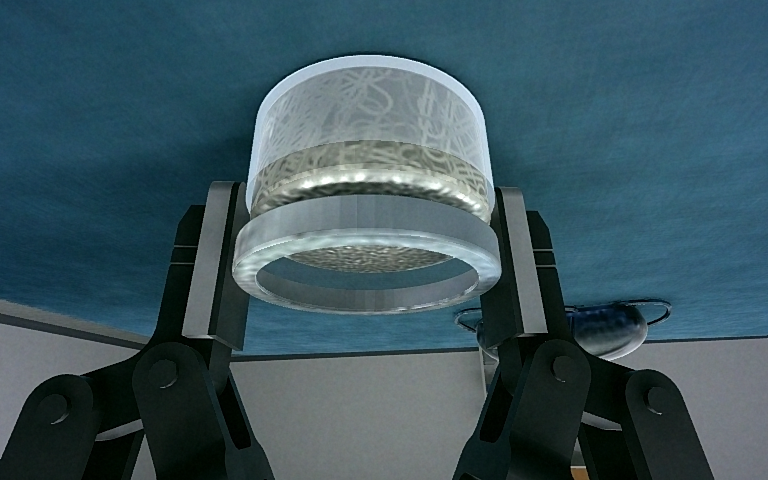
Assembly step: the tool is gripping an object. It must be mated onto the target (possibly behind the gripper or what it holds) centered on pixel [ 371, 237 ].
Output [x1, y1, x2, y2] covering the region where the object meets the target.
[180, 0, 570, 390]
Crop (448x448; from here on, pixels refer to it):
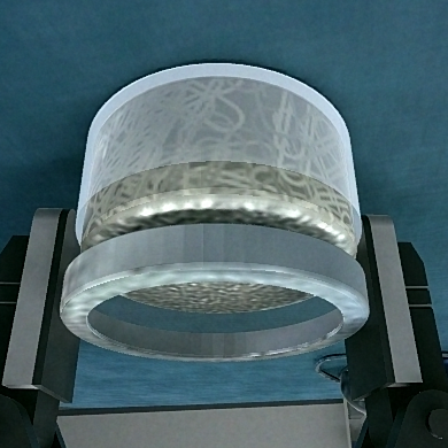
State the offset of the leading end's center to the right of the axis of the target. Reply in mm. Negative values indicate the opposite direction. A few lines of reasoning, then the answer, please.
Leading end at [216, 293], target at [219, 272]
Gap along the axis ≈ 2.9 mm
Pushed straight on, it lands at [216, 281]
Its miss has a component of 3.4 px to the left
Scale that way ≈ 4.68 px/mm
Offset = 3.4 / 4.68 = 0.7 mm
Answer: -0.7
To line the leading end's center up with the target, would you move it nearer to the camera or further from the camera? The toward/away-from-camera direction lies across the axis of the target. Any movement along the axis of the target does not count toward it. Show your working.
Leading end at [216, 293], target at [219, 272]
Gap along the axis ≈ 2.9 mm
Pushed straight on, it lands at [216, 281]
Its miss has a component of 9.5 px further from the camera
Scale that way ≈ 1.85 px/mm
Offset = 9.5 / 1.85 = 5.1 mm
Answer: Nearer
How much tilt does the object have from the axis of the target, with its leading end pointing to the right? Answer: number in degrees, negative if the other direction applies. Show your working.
Leading end at [216, 293]
10 mm back along its center line: [216, 338]
If it were straight, that would be at [216, 338]
The difference has a component of 0.2 px to the right
At about 4.81 px/mm, that's 0.2 / 4.81 = 0.0 mm
Its back end leans asin(0.0 / 10) = 0° that way
Answer: 0
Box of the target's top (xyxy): [80, 199, 358, 315]
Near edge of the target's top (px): [220, 198]
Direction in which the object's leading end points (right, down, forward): [-0.02, -0.92, 0.39]
